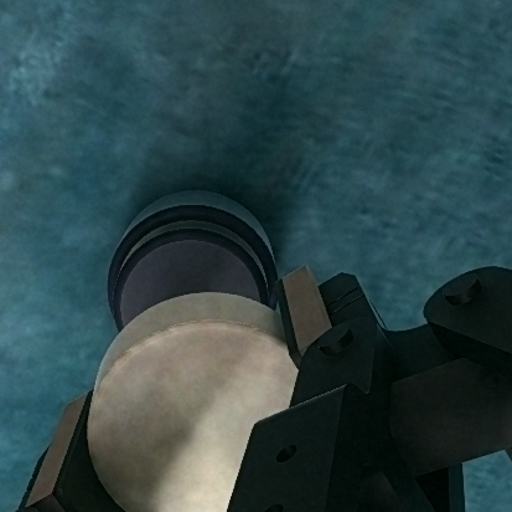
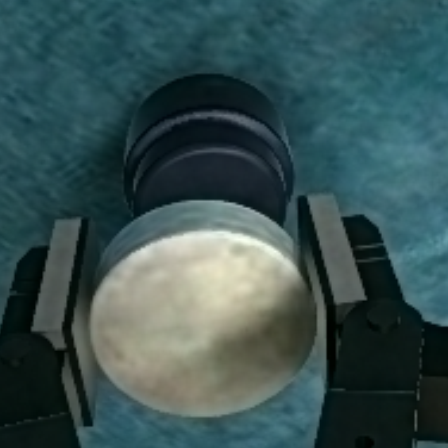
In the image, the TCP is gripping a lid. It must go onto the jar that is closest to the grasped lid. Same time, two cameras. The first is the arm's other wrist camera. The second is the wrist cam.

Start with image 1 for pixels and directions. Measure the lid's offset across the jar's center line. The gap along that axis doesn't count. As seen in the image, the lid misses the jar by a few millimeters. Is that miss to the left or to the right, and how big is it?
To the right, 4.9 mm
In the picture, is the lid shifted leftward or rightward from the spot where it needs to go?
It's shifted rightward.
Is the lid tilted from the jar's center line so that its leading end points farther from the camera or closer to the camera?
closer
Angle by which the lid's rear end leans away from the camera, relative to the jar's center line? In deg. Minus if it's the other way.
5
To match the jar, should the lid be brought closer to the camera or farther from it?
Closer
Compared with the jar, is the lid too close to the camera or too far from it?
Too far
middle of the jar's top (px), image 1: [190, 308]
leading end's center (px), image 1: [208, 396]
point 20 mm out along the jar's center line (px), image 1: [186, 342]
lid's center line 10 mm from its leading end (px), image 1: [209, 427]
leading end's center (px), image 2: [201, 293]
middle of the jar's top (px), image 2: [210, 213]
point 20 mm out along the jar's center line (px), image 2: [212, 267]
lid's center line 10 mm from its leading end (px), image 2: [202, 324]
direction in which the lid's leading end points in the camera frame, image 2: [0.04, -0.27, 0.96]
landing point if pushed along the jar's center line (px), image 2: [198, 192]
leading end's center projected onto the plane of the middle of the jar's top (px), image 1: [211, 325]
